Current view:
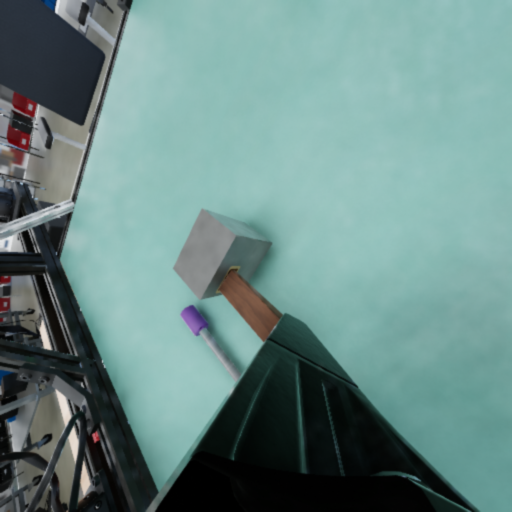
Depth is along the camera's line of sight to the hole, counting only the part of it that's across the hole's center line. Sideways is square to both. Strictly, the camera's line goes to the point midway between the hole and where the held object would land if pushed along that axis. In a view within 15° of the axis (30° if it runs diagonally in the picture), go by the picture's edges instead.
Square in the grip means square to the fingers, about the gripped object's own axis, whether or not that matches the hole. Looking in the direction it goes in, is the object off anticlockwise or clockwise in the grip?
clockwise
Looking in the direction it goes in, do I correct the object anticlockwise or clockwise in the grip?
anticlockwise
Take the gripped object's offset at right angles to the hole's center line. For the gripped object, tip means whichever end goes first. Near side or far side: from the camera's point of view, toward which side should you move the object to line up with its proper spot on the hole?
Far side
